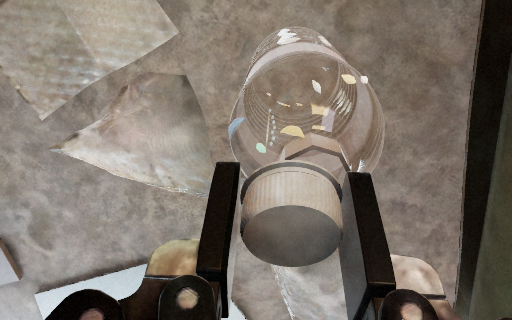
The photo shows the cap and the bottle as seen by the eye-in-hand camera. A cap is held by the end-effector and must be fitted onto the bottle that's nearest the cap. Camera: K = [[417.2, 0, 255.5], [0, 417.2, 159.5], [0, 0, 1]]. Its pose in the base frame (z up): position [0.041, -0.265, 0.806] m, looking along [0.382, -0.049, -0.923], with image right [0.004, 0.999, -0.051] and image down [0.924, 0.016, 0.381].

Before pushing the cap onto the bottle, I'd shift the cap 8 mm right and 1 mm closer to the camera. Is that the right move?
No. Swing the cap's rear end 3 deg right and 18 deg closer to the camera, pivoting on its leading end. Then make that move, and slide it straight on.
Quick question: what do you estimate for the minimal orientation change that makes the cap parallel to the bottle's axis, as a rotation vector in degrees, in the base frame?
[0, -18, 0]
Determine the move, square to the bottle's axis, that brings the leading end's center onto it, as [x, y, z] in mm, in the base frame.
[-2.1, 7.7, 0.0]
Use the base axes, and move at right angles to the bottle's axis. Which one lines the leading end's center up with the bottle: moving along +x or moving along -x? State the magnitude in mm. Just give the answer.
-x, 2 mm
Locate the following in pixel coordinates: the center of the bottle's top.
[314, 181]
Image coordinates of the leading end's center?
[290, 197]
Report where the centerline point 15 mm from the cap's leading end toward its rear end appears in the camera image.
[291, 236]
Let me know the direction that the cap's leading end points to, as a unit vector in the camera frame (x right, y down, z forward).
[0.05, -0.65, 0.75]
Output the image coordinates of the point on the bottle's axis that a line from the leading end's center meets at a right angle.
[316, 191]
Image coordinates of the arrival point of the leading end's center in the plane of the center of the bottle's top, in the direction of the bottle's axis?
[290, 186]
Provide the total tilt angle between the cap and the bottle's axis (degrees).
18 deg
